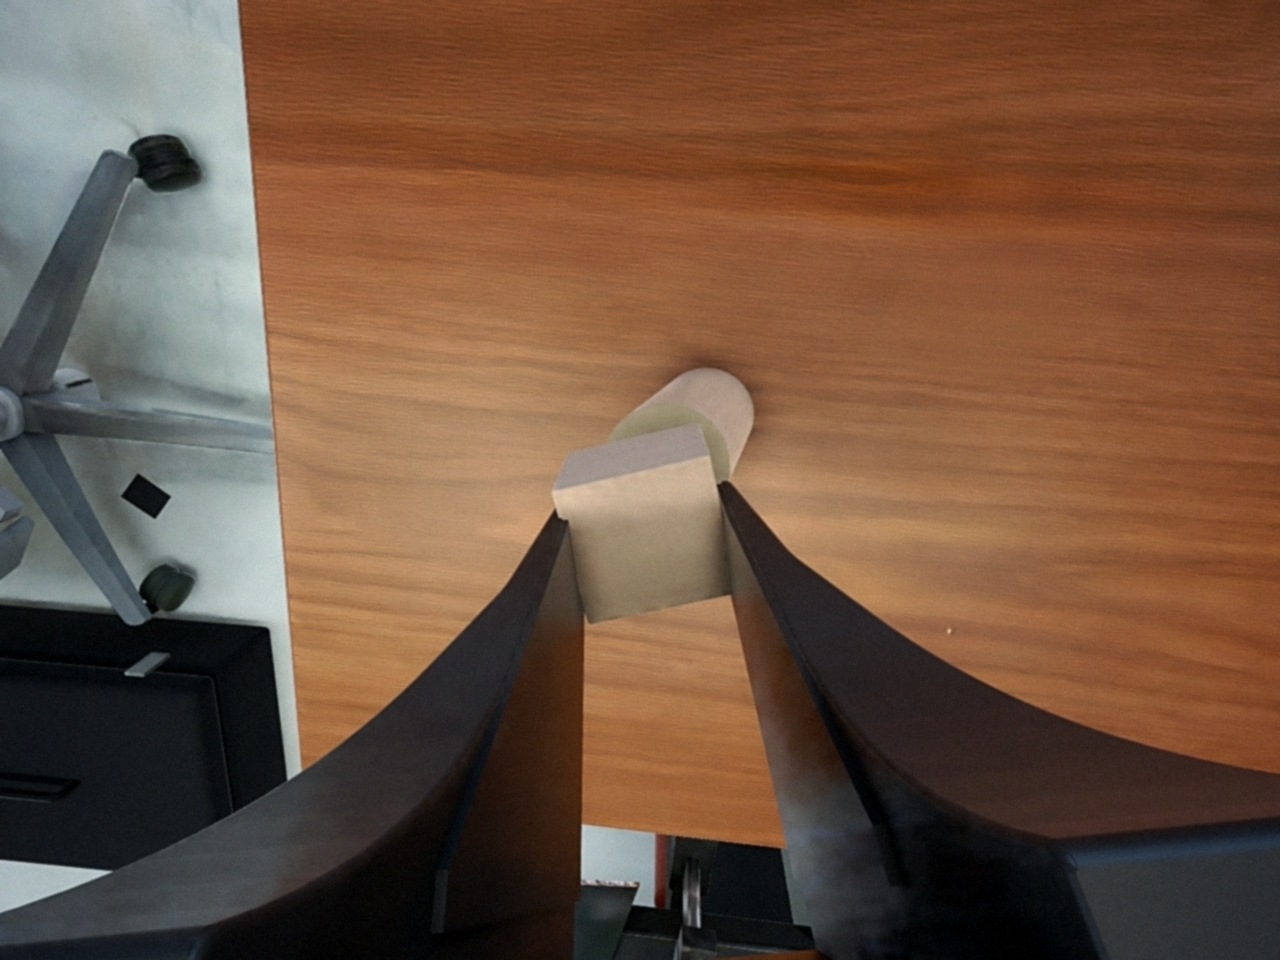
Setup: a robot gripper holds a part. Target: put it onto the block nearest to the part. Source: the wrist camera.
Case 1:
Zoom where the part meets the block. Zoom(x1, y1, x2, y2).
zoom(470, 310, 750, 590)
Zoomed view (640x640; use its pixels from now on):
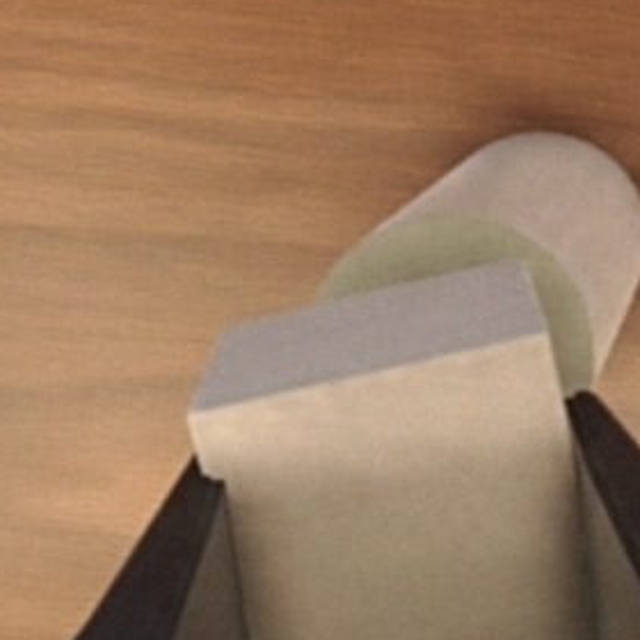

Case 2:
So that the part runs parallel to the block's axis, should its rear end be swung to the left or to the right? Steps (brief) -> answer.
Leading end at (404, 425)
20 mm back along its center line: (406, 500)
If it were straight, that would be at (390, 499)
The difference has a component of 15.4 px to the right
At about 11.45 px/mm, that's 15.4 / 11.45 = 1.3 mm
Its rear end leans asin(1.3 / 20) = 4° that way, so its leading end points to the left
So: Left

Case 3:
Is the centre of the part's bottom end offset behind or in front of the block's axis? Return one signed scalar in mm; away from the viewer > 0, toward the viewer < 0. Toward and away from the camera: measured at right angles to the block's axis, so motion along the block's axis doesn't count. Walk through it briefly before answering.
Leading end at (404, 425), block at (449, 357)
Gap along the axis ≈ 15.3 mm
Pushed straight on, it lands at (412, 380)
Its miss has a component of 28.2 px away from the viewer
Scale that way ≈ 8.87 px/mm
Offset = 28.2 / 8.87 = 3.2 mm
So: +3.2

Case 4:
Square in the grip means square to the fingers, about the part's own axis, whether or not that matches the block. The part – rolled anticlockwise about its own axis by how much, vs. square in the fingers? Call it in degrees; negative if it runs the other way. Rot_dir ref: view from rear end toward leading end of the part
+6

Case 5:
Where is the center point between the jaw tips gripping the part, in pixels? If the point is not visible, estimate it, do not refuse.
(390, 439)

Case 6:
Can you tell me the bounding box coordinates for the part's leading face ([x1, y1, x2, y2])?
[219, 254, 581, 586]

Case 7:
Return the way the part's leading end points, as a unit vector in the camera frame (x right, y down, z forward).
[0.00, -0.30, 0.95]
